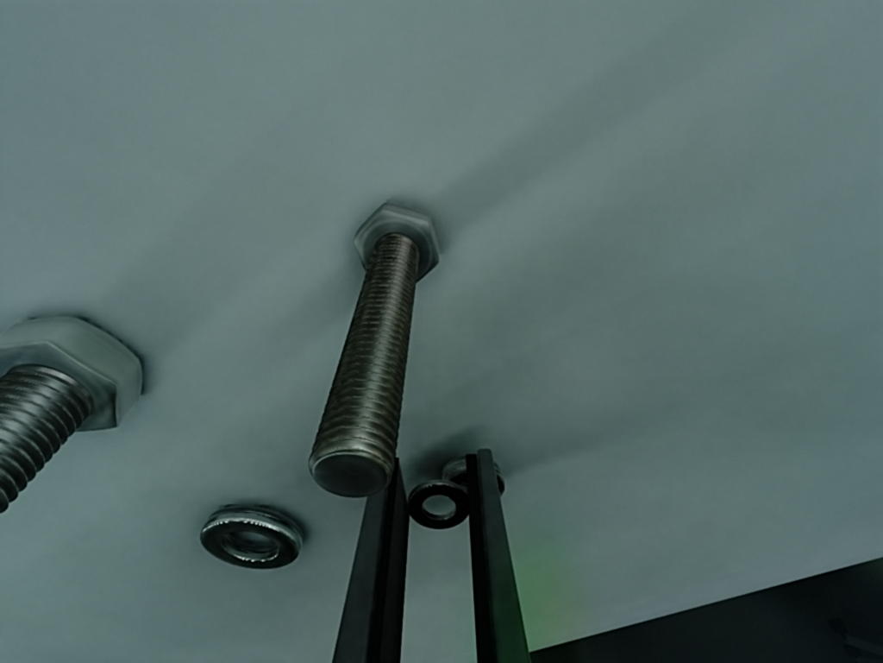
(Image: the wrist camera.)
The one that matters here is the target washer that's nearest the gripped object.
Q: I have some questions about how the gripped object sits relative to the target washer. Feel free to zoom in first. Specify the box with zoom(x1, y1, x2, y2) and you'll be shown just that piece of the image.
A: zoom(340, 380, 560, 600)
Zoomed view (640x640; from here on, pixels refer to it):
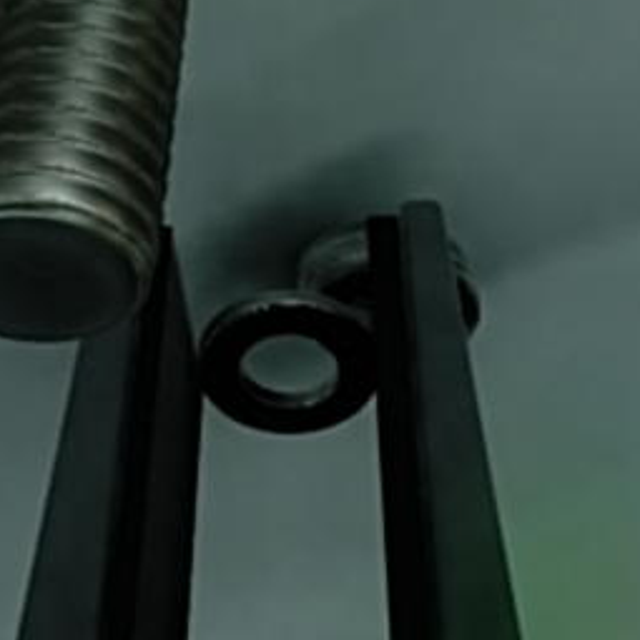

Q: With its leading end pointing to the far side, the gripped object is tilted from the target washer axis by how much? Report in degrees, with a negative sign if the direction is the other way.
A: 10

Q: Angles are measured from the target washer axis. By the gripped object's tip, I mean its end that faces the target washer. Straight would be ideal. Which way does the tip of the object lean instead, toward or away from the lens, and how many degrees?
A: Away from the lens, 10°

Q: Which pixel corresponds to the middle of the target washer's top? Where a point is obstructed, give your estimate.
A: [391, 319]

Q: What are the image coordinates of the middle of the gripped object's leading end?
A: [289, 356]

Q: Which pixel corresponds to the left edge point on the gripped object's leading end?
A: [197, 358]

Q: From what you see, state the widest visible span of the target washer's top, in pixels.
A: 179 px

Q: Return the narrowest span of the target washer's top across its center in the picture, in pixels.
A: 104 px

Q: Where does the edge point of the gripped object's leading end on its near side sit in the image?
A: [286, 288]

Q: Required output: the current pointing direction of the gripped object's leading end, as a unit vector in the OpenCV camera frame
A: [0.01, -0.44, 0.90]

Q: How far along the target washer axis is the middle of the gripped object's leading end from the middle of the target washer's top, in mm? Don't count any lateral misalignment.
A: 4.5 mm

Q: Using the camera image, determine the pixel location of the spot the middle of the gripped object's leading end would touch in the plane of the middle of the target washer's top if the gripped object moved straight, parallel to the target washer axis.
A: [289, 319]
